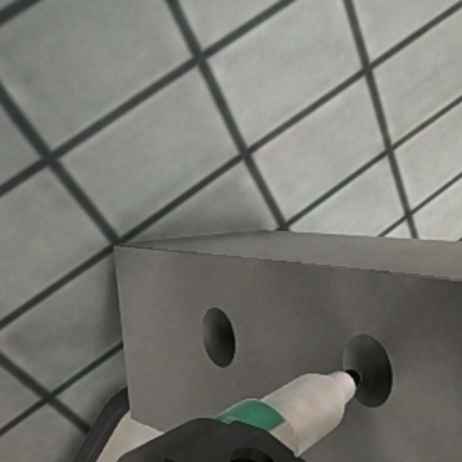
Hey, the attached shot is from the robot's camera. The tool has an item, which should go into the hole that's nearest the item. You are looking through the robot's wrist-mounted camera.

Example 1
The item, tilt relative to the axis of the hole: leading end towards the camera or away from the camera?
away
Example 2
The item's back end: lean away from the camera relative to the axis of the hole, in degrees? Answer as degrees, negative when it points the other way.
-17
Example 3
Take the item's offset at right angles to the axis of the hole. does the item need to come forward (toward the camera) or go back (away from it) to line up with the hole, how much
forward, 2.3 mm
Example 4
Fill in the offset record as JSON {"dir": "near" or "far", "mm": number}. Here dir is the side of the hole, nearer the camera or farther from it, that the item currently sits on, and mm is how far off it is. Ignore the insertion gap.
{"dir": "far", "mm": 2.3}
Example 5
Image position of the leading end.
(359, 374)
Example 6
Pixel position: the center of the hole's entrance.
(367, 371)
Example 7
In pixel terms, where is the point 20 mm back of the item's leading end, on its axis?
(307, 409)
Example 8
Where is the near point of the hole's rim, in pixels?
(390, 364)
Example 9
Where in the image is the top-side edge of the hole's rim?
(357, 334)
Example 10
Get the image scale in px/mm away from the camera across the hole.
3.1
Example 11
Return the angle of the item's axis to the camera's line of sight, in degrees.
36
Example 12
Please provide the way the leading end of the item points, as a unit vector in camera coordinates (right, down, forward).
[0.44, -0.29, 0.85]
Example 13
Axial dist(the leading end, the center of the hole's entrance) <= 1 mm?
yes
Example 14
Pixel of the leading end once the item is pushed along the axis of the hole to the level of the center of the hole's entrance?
(360, 373)
